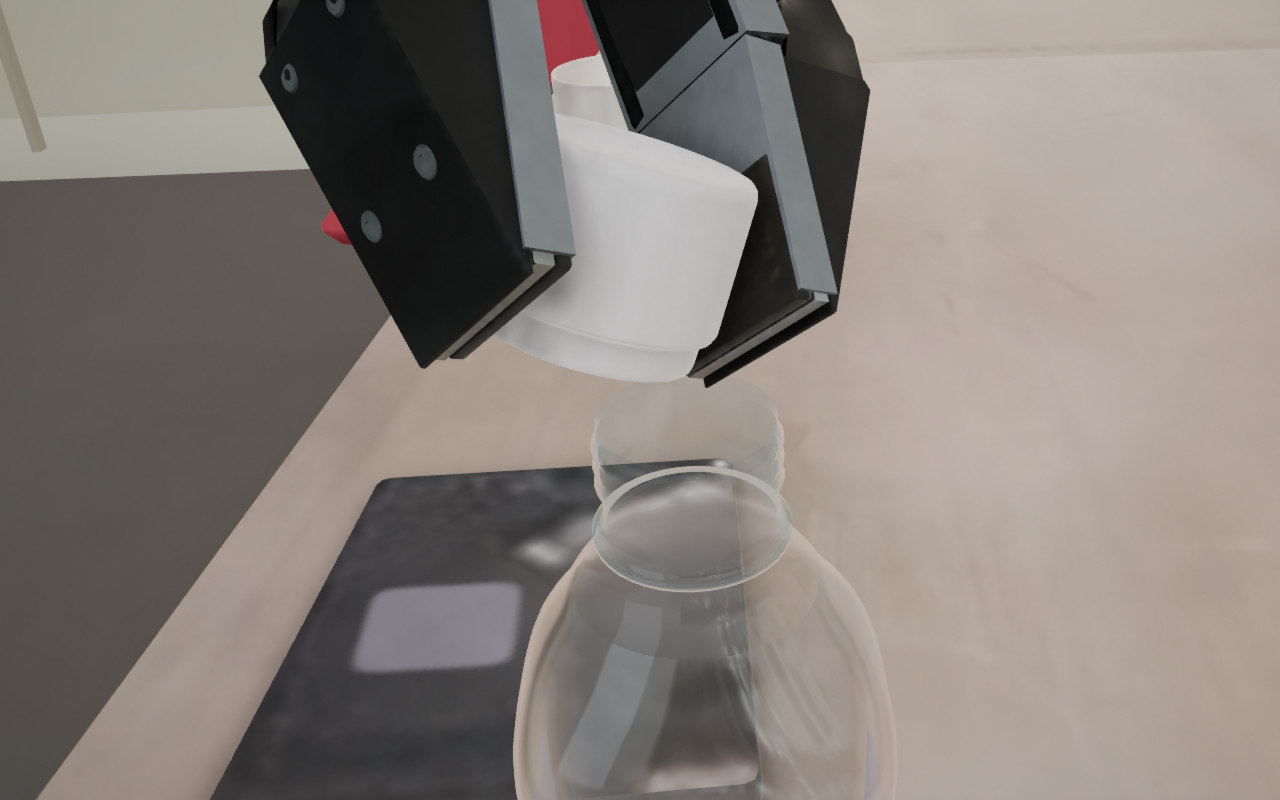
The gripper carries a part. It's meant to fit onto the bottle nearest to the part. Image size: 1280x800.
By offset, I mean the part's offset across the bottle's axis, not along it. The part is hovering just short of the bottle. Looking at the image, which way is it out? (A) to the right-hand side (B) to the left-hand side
B

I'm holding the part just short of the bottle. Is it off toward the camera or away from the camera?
It's off toward the camera.

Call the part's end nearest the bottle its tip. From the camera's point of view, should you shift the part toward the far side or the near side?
The far side

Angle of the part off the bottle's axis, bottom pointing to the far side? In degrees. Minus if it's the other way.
-10

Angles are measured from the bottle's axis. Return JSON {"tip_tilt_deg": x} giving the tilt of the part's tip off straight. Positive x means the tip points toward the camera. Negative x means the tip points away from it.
{"tip_tilt_deg": 10}
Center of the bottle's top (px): (686, 429)
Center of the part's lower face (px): (582, 335)
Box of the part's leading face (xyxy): [469, 293, 692, 383]
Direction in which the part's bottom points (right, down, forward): [-0.28, 0.90, 0.32]
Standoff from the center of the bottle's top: 18.3 mm
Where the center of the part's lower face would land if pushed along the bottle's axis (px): (594, 457)
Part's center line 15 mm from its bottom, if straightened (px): (570, 224)
